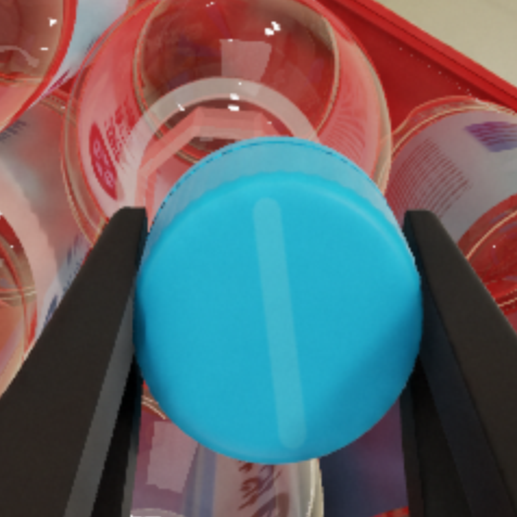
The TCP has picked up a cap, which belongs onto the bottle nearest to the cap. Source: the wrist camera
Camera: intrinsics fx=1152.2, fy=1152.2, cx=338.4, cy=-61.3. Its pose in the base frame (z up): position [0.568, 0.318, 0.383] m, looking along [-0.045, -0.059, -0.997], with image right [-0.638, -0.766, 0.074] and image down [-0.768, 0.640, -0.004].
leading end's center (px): (274, 264)
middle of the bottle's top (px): (219, 212)
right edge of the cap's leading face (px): (402, 262)
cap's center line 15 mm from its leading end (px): (278, 305)
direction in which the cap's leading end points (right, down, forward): [-0.08, 0.01, 1.00]
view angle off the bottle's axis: 13 degrees
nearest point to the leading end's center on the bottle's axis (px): (213, 257)
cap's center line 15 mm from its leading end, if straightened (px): (276, 305)
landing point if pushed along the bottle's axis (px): (271, 218)
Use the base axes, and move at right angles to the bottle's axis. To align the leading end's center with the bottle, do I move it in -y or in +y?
+y
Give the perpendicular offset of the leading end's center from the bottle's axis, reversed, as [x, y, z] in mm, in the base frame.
[5.2, 4.7, 0.0]
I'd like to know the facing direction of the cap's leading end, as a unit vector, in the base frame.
[0.00, 0.01, -1.00]
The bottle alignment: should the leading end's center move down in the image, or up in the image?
up
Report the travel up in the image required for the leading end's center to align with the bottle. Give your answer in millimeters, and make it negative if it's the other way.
1.0
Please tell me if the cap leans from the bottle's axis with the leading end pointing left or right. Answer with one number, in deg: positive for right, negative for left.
0
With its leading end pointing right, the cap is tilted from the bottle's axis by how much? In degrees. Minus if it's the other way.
0
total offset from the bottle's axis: 7.0 mm
